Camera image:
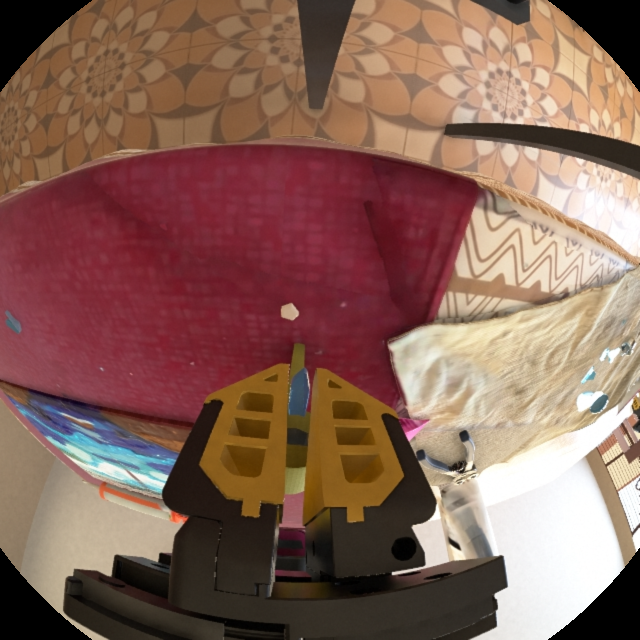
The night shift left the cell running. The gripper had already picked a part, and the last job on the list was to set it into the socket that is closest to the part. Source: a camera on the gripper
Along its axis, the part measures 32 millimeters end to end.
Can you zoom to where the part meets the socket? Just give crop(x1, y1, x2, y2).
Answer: crop(240, 370, 340, 470)
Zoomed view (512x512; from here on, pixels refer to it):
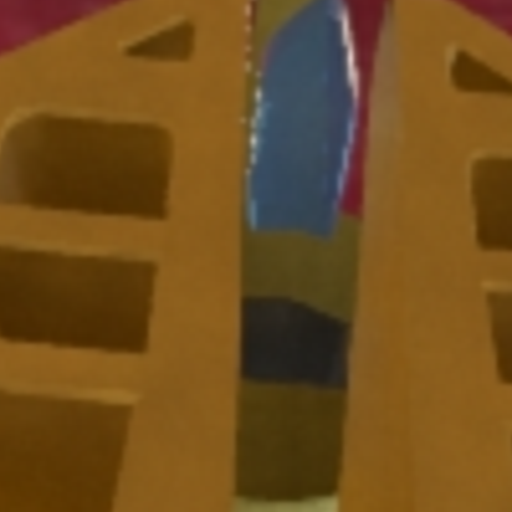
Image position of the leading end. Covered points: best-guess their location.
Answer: (291, 221)
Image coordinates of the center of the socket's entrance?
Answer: (273, 339)
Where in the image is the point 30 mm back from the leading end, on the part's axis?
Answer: (319, 17)
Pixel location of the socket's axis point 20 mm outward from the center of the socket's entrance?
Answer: (291, 225)
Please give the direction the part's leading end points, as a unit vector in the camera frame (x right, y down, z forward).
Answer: [-0.13, 0.78, 0.61]
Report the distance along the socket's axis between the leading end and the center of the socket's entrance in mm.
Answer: 7 mm
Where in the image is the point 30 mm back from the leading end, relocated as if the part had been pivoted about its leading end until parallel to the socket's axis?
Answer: (325, 10)
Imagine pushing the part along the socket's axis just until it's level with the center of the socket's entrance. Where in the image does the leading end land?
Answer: (285, 258)
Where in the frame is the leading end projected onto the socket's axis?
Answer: (279, 305)
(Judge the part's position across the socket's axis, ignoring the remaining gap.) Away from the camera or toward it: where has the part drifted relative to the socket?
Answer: Away from it
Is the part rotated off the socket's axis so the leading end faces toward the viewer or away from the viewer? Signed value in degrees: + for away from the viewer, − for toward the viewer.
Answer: +2
